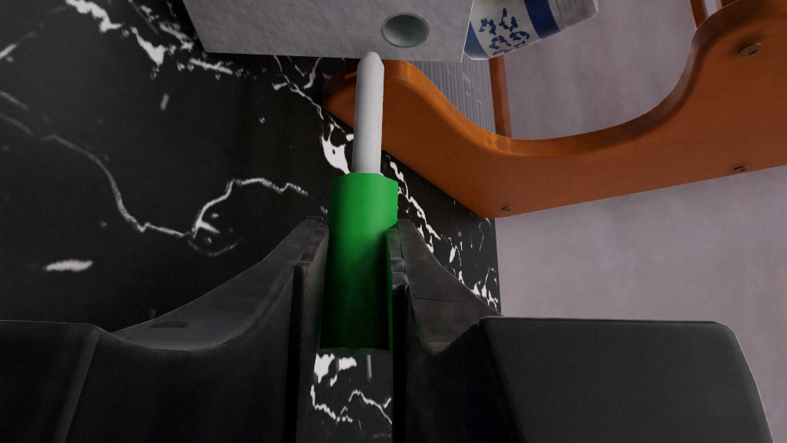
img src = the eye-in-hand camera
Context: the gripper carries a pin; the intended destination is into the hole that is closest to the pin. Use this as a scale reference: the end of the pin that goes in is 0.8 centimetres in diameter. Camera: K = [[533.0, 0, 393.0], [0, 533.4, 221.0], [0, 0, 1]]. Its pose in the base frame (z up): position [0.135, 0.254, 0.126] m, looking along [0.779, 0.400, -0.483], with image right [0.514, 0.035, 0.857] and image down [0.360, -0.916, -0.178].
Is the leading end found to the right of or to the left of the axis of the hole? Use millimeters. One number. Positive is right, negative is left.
-9.7
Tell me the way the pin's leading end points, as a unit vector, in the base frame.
[-0.07, 1.00, 0.03]
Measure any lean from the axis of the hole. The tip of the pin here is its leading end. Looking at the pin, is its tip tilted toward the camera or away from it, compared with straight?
toward
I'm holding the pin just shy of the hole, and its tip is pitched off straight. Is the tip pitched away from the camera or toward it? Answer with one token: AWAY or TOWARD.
TOWARD
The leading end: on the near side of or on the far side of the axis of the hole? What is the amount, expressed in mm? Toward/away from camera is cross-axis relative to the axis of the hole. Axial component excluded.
4.2 mm to the far side
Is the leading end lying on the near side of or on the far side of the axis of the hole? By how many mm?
4.2 mm to the far side
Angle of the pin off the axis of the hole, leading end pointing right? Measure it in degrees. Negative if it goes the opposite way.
-1
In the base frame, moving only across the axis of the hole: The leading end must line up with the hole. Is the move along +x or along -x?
+x
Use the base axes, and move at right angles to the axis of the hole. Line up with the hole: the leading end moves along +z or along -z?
+z
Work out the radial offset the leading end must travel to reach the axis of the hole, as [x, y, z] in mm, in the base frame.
[1.9, 0.0, 10.4]
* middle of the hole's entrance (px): (404, 30)
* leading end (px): (371, 55)
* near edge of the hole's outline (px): (406, 14)
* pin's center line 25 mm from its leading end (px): (367, 129)
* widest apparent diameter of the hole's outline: 43 px
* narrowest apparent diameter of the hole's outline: 31 px
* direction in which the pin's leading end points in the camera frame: [0.03, -0.95, 0.33]
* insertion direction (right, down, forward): [0.04, -0.92, 0.40]
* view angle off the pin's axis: 54 degrees
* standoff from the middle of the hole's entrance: 6.5 mm
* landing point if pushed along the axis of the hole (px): (372, 38)
